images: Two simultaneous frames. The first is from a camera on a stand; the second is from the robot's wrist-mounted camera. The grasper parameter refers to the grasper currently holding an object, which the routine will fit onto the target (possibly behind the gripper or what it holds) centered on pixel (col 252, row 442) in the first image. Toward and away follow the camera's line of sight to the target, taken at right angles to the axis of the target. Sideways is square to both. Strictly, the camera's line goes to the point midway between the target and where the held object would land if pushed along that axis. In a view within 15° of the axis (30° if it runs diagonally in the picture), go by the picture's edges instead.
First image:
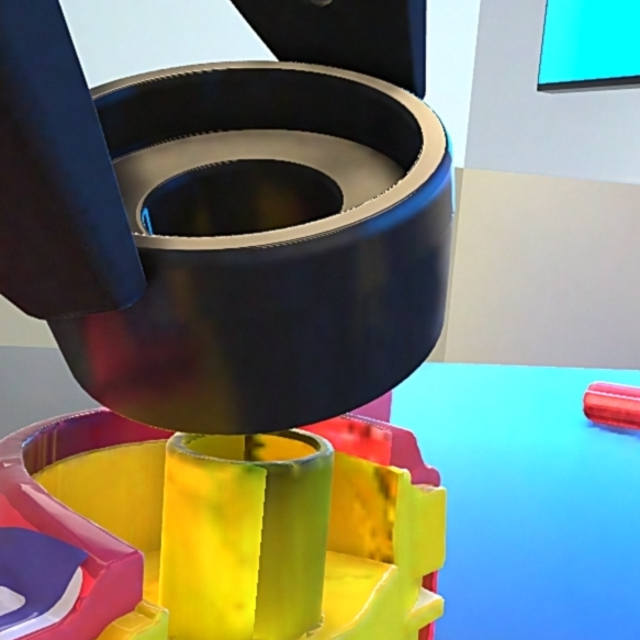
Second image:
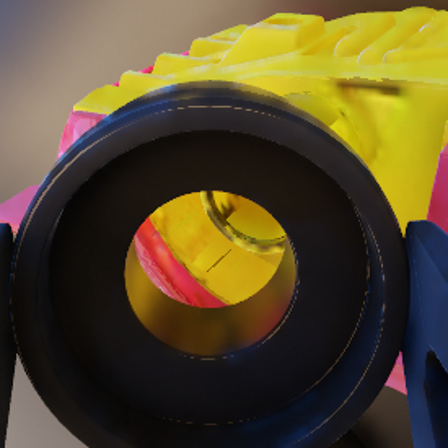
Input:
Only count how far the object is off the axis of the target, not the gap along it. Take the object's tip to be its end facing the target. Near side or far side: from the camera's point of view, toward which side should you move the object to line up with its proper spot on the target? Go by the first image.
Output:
Far side
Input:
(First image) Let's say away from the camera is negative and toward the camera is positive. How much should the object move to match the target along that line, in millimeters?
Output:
-0.8 mm
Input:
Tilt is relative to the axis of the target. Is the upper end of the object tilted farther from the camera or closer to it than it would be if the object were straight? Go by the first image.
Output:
closer
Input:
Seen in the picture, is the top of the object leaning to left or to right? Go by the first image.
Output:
left
